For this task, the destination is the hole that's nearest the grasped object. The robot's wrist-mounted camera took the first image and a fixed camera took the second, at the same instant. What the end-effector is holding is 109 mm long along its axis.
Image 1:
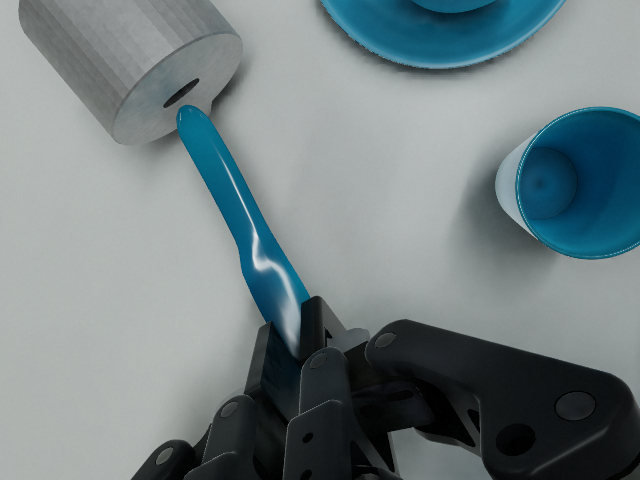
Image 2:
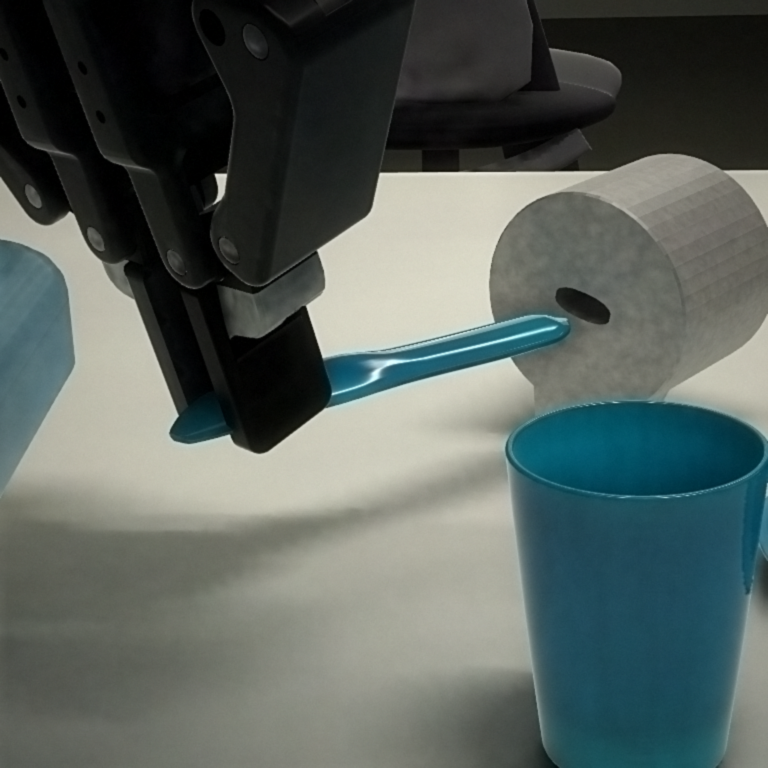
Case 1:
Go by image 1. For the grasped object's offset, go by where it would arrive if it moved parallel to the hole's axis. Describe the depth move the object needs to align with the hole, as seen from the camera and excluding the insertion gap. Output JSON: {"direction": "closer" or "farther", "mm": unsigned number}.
{"direction": "closer", "mm": 4.3}
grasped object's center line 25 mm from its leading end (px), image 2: (484, 343)
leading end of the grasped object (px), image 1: (183, 106)
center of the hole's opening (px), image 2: (582, 305)
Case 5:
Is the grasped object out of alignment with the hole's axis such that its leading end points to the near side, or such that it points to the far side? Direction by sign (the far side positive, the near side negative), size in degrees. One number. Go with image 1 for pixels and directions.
1
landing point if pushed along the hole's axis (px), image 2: (570, 319)
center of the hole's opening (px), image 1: (181, 93)
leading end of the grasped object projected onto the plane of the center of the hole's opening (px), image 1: (179, 101)
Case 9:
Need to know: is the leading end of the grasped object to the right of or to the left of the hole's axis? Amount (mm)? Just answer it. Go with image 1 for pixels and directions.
left, 2.3 mm
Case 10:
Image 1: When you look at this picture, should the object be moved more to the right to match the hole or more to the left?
right
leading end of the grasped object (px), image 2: (565, 322)
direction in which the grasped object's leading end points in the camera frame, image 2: [0.76, -0.20, 0.61]
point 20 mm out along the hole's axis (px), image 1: (221, 140)
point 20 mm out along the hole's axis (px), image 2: (532, 329)
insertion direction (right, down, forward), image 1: [-0.64, -0.77, -0.01]
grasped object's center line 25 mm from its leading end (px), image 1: (219, 173)
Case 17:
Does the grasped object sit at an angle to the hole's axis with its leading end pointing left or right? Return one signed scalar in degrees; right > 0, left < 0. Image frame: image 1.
12
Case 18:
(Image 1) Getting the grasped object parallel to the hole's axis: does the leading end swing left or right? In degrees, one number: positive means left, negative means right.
12
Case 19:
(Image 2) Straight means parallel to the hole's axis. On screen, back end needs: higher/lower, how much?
Lower, 8°
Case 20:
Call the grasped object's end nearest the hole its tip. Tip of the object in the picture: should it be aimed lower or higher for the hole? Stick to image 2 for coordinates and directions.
higher
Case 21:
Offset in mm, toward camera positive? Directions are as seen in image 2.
-4.6 mm
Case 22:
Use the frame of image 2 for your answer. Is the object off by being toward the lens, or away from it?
Away from the lens, 4.6 mm.
